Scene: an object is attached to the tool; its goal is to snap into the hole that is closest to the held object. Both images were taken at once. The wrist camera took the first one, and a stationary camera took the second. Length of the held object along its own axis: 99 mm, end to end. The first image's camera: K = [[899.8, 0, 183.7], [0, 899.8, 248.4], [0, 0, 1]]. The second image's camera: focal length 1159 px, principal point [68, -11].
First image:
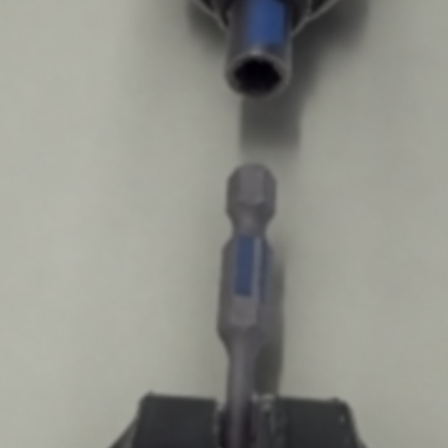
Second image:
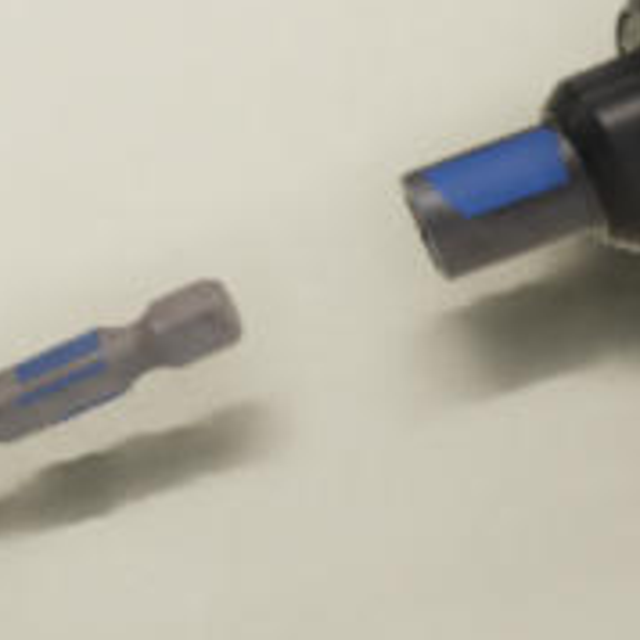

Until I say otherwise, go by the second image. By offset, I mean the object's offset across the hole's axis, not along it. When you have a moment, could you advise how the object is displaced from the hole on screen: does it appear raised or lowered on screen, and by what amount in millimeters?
Lowered, 0.6 mm
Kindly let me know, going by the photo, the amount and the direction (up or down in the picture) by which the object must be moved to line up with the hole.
Up, 0.6 mm
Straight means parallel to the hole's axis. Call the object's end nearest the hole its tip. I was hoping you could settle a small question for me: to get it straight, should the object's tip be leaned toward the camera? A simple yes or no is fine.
No
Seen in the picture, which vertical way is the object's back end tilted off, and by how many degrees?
Down, 4°
